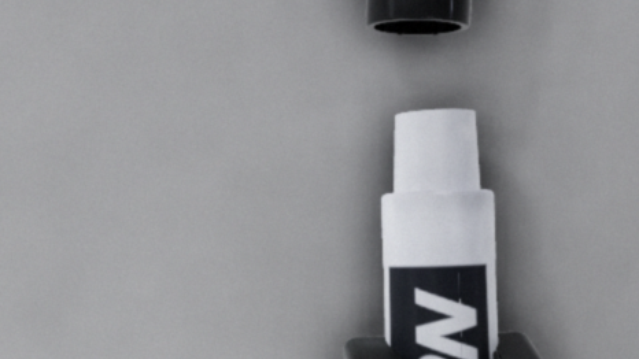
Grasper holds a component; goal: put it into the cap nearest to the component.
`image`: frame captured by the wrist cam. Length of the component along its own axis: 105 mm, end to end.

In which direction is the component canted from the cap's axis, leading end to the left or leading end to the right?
Left

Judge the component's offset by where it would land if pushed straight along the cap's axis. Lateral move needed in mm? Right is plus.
-3.1 mm

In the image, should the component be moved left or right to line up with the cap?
Left
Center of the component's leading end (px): [434, 113]
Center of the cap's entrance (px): [417, 27]
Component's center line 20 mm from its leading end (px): [438, 244]
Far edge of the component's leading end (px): [434, 118]
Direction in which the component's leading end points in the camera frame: [-0.03, -1.00, -0.02]
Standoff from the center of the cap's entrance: 13.1 mm
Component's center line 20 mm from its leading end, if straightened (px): [429, 244]
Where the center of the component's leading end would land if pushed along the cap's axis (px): [438, 27]
